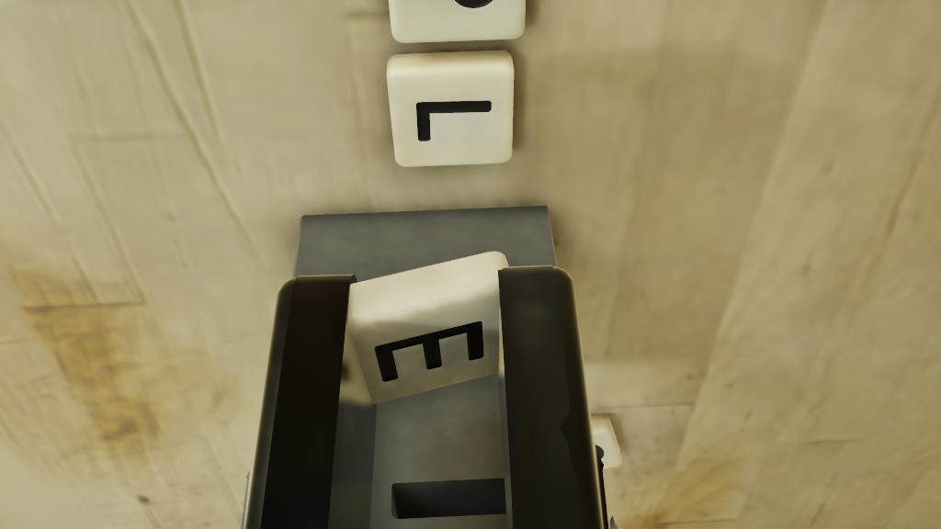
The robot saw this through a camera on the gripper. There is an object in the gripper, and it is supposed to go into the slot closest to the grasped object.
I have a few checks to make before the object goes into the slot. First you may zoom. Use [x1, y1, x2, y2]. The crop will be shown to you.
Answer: [230, 149, 610, 529]
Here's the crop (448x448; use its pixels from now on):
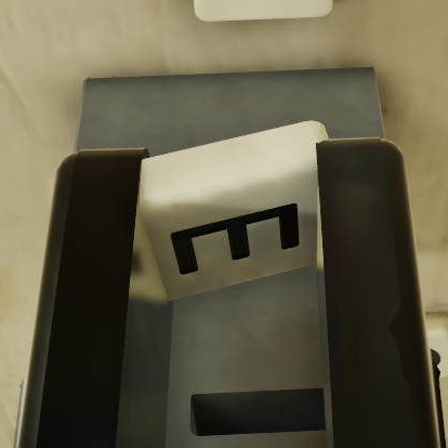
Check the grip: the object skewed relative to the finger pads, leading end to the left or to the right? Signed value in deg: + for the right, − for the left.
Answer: 0
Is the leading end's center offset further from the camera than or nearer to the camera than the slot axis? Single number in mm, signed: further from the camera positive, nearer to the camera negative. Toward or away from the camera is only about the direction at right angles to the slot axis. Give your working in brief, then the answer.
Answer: Leading end at [236, 266], slot at [277, 410]
Gap along the axis ≈ 23.3 mm
Pushed straight in, it lands at [246, 386]
Its miss has a component of 26.6 px further from the camera
Scale that way ≈ 8.01 px/mm
Offset = 26.6 / 8.01 = 3.3 mm
=> 3.3
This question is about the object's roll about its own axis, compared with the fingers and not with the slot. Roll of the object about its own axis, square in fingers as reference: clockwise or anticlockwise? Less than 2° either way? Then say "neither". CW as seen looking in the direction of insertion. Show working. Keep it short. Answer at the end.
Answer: Across its leading end, its midline runs from [140, 290] to [329, 243]
Square in the fingers, that would run from [139, 270] to [332, 262]
So it's rolled about 13° anticlockwise
=> anticlockwise
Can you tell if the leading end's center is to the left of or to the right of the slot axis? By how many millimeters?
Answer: 3.4 mm left
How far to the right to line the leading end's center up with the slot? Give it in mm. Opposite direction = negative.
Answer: 3.4
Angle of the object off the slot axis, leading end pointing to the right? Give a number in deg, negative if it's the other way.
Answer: 1
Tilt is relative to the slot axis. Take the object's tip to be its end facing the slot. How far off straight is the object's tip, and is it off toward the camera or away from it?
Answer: 9°, away from the camera
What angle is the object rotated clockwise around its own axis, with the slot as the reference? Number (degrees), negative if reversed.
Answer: -12
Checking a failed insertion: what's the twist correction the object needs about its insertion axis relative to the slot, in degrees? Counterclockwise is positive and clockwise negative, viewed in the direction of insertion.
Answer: -12°
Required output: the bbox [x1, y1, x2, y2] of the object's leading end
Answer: [139, 227, 331, 306]
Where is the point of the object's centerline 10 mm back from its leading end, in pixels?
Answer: [228, 216]
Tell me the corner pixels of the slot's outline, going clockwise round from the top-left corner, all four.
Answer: [190, 394], [362, 386], [367, 428], [189, 436]
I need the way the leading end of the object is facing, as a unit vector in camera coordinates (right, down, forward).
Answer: [0.03, 0.56, 0.83]
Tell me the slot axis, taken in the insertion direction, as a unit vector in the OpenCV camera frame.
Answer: [0.01, 0.69, 0.73]
